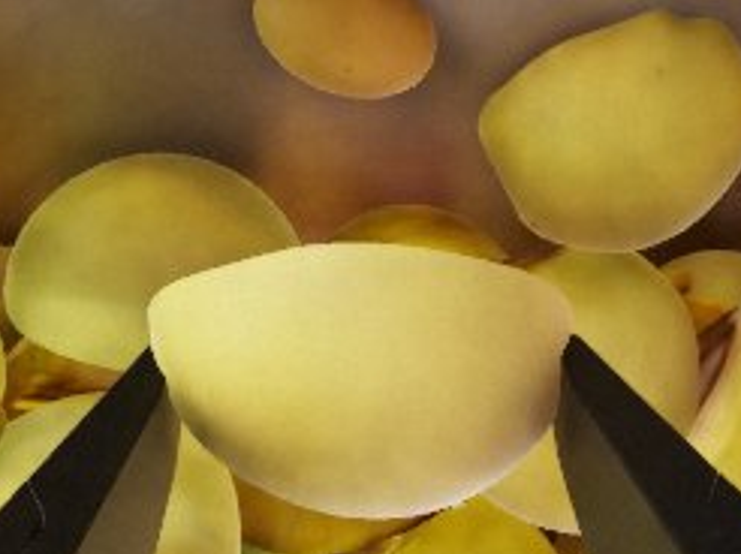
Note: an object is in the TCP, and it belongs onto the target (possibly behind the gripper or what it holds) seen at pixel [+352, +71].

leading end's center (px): (365, 320)
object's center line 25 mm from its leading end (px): (374, 484)
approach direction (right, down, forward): [-0.11, -0.71, 0.70]
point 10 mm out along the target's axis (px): (358, 107)
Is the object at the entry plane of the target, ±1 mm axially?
no
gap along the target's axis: 53 mm
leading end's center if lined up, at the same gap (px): (392, 302)
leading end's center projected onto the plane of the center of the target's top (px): (330, 89)
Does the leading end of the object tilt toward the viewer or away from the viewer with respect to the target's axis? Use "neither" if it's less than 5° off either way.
toward
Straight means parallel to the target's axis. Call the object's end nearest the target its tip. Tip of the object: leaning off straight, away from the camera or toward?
Toward
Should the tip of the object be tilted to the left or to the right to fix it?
The tip should be tilted to the left.
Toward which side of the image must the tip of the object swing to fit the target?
Left
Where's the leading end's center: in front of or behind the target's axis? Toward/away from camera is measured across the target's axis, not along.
behind
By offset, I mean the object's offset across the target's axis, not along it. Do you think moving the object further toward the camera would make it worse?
No
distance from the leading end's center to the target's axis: 6 mm
